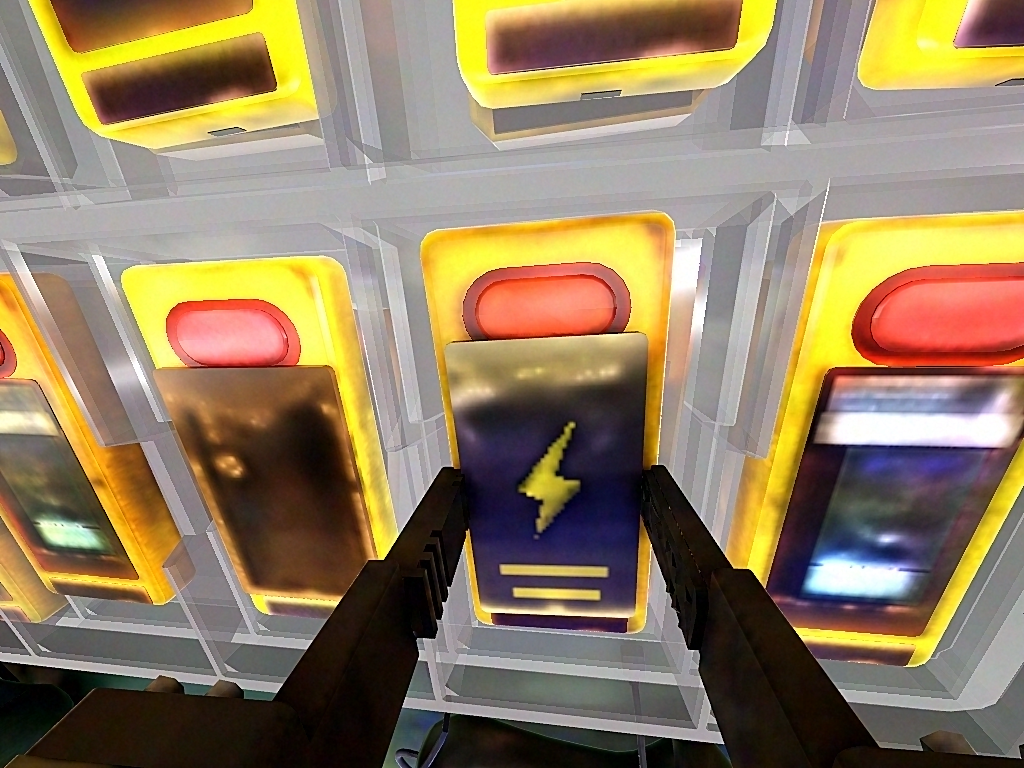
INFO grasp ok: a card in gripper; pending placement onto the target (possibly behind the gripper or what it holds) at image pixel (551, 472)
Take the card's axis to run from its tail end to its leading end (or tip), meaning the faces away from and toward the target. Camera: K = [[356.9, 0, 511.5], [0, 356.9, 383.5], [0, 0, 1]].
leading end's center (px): (550, 492)
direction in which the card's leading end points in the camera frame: [0.10, -0.33, 0.94]
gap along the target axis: 2.9 mm
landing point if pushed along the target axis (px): (550, 485)

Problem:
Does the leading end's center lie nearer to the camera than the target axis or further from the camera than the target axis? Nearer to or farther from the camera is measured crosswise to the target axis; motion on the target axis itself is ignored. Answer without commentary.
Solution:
further

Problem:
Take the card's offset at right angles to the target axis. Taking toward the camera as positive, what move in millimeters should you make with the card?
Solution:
4.6 mm

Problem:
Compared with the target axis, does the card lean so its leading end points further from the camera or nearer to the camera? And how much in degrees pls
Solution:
further, 1 degree

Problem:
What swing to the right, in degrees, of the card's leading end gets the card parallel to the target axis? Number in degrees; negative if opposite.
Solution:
1
